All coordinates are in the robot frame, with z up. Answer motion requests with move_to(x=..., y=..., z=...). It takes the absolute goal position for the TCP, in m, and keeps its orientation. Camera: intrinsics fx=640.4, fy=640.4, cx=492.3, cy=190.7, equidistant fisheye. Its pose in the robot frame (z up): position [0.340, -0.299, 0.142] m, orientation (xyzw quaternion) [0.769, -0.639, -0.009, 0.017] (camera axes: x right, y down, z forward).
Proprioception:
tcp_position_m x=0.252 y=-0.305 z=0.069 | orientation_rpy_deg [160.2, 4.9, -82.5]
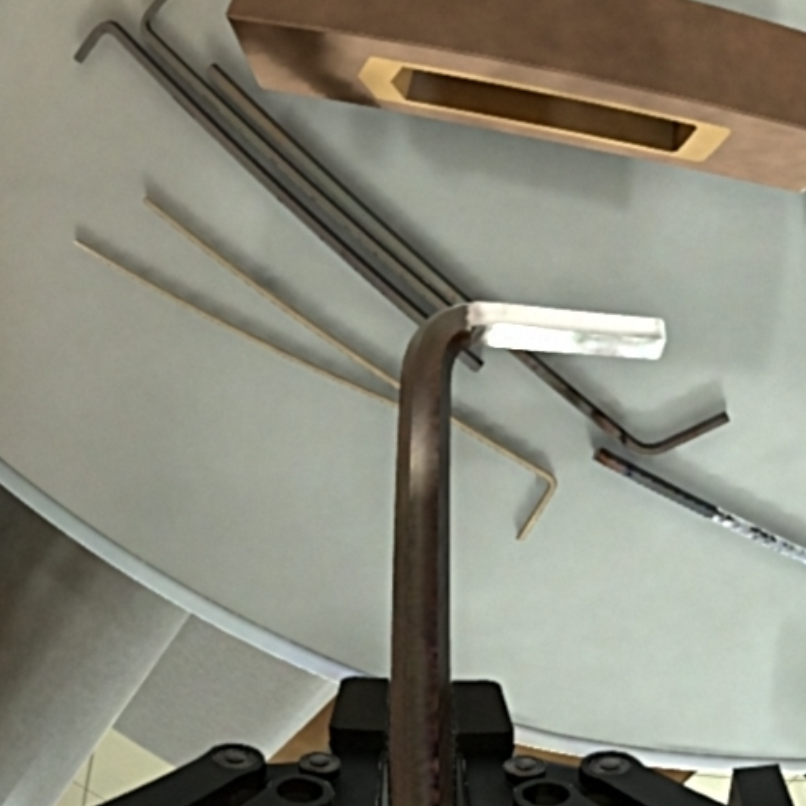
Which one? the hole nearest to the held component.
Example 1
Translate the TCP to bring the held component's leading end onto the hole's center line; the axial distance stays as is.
move_to(x=0.261, y=-0.298, z=0.090)
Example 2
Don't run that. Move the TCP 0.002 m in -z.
move_to(x=0.252, y=-0.305, z=0.067)
